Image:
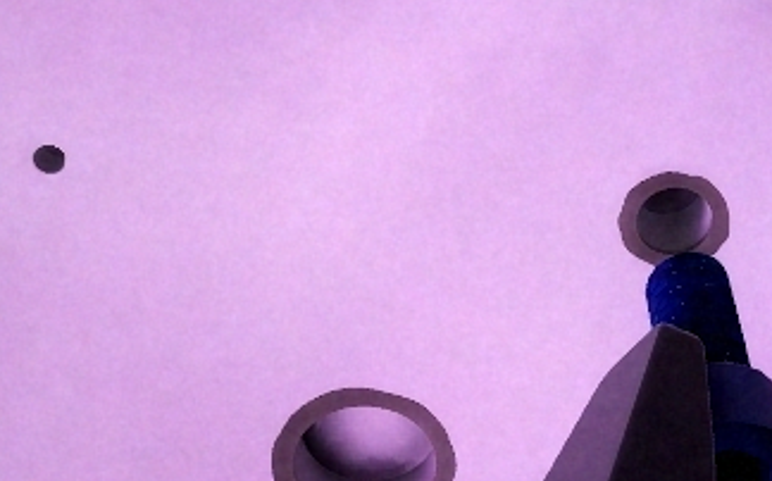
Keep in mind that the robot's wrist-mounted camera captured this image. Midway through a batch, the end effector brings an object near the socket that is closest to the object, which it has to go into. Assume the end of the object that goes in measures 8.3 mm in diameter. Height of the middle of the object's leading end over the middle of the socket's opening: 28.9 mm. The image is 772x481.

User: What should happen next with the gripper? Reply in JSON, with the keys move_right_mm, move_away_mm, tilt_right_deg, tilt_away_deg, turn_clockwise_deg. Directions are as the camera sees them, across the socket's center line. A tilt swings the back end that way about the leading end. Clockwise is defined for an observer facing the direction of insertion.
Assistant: {"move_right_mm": 0.0, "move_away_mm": 9.3, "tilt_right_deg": 0, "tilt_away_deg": -3, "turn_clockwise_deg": 0}
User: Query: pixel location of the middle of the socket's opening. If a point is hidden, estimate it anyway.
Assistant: (674, 221)
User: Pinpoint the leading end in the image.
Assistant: (686, 283)
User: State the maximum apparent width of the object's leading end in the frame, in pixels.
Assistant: 85 px
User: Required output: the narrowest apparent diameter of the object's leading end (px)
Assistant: 69 px
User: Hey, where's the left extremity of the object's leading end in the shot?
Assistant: (644, 291)
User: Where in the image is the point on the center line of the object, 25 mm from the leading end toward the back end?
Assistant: (718, 454)
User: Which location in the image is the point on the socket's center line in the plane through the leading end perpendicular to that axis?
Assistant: (701, 362)
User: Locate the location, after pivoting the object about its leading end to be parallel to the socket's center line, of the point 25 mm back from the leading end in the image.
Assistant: (717, 440)
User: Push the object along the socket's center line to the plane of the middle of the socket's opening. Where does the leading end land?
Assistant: (660, 150)
